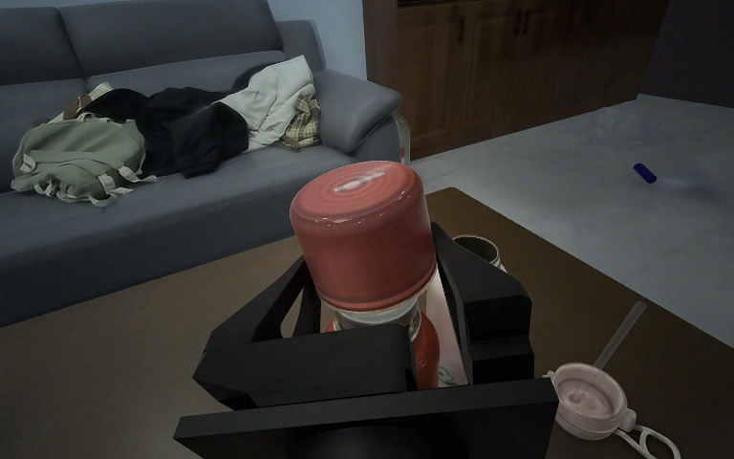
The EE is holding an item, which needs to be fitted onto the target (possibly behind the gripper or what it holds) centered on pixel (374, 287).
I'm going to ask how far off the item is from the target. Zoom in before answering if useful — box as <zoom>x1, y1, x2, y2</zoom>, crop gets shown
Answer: <zoom>290, 160, 550, 420</zoom>
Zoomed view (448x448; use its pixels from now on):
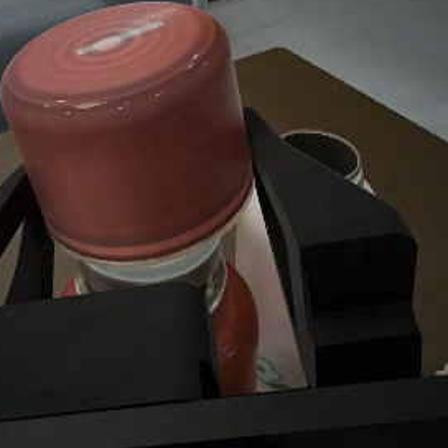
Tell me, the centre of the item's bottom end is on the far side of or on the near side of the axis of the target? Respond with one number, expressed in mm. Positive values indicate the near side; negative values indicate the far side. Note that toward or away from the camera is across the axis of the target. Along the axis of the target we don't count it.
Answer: 14
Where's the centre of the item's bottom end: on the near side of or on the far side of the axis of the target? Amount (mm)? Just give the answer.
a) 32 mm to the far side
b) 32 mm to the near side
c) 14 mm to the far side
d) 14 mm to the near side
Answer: d
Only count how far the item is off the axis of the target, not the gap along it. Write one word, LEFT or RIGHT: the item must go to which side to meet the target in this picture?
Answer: LEFT
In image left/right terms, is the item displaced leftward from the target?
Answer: No
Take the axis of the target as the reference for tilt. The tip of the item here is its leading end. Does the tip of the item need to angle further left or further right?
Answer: Further left
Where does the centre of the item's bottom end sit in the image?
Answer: (147, 189)
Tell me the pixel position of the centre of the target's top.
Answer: (146, 219)
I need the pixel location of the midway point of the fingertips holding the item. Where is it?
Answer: (142, 145)
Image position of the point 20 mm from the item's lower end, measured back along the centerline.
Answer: (132, 134)
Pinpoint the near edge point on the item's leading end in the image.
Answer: (152, 266)
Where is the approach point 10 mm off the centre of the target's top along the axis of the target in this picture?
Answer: (144, 197)
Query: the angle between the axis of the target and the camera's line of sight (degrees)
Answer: 48
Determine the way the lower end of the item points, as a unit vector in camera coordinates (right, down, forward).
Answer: [0.22, 0.83, 0.52]
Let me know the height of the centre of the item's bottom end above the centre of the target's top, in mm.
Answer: 25
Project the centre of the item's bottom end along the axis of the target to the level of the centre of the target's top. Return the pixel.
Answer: (151, 248)
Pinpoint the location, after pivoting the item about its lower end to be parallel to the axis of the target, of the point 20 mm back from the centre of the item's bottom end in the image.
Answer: (144, 134)
